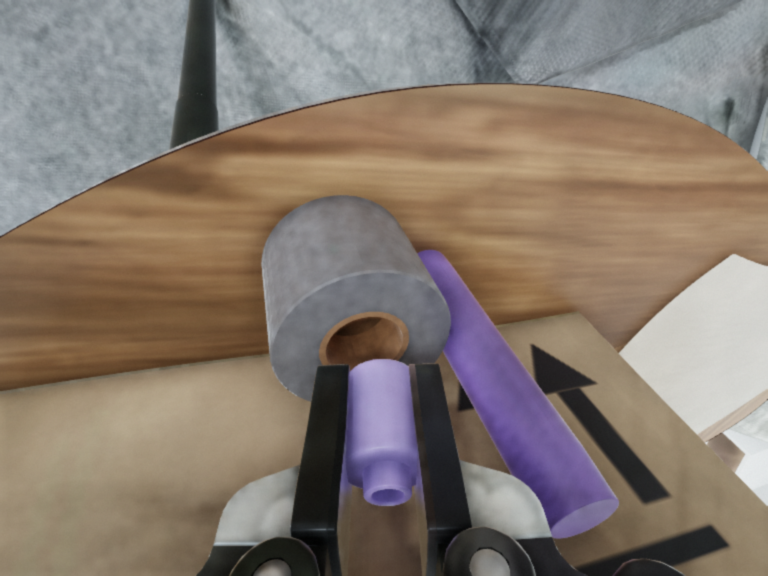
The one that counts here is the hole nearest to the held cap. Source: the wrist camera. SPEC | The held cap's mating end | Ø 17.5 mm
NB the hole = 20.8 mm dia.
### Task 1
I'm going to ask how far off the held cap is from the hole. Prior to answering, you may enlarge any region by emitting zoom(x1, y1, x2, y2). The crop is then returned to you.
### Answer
zoom(230, 170, 580, 520)
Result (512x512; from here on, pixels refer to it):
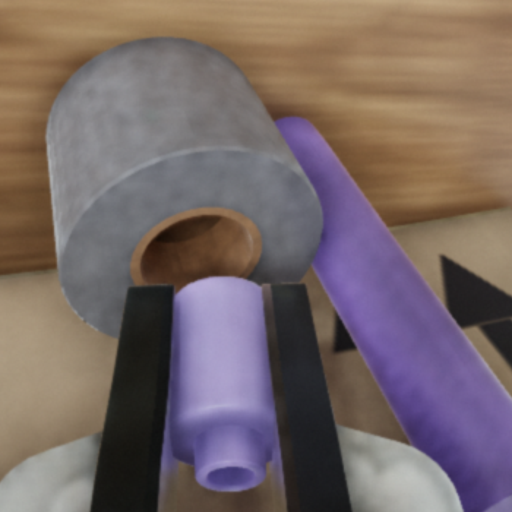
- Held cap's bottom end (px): [221, 306]
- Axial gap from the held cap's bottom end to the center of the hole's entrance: 16.2 mm
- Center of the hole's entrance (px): [197, 259]
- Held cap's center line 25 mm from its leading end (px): [227, 471]
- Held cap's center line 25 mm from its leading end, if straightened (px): [273, 458]

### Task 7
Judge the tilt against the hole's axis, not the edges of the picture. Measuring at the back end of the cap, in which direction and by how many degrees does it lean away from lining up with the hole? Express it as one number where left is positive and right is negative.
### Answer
+14°

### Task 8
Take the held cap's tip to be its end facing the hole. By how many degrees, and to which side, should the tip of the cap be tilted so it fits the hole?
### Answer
14° to the left
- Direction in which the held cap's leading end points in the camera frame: [-0.03, -0.67, 0.74]
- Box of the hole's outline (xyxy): [140, 214, 252, 298]
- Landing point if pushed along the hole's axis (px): [197, 236]

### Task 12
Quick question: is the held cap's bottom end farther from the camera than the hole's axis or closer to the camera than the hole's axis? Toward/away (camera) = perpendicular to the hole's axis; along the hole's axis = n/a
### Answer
Closer
